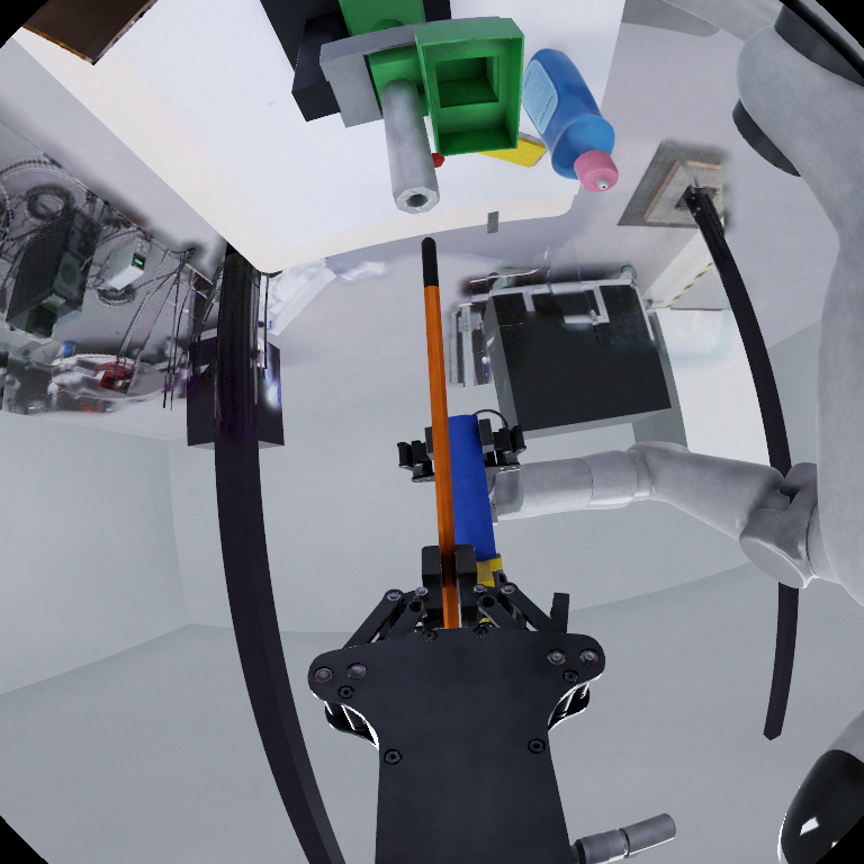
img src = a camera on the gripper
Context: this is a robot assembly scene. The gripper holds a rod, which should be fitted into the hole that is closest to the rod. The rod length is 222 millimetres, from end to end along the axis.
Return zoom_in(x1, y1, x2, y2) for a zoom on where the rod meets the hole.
zoom_in(360, 150, 500, 290)
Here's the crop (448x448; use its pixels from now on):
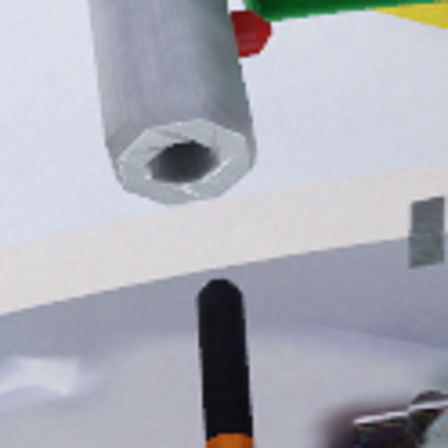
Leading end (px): [218, 284]
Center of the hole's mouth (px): [185, 165]
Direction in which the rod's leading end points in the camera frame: [-0.06, -1.00, 0.07]
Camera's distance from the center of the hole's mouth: 21.9 cm
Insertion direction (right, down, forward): [-0.13, -0.98, 0.14]
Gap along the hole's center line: 27.6 mm
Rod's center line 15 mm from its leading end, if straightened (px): [231, 364]
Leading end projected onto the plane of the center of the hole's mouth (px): [196, 154]
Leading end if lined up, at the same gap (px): [206, 294]
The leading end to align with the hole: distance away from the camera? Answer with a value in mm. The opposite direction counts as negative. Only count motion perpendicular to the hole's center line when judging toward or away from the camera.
2.4
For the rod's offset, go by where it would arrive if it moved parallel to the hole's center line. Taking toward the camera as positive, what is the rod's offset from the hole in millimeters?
2.4 mm
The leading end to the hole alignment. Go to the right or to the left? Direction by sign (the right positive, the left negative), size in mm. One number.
-2.1
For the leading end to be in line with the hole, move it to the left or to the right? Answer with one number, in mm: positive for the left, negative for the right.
2.1
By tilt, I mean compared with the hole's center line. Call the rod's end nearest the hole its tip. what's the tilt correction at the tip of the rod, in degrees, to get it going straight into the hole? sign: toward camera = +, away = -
-4°
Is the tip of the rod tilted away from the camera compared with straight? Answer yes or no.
no
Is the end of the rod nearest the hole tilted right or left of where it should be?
right
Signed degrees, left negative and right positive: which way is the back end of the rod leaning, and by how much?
-4°
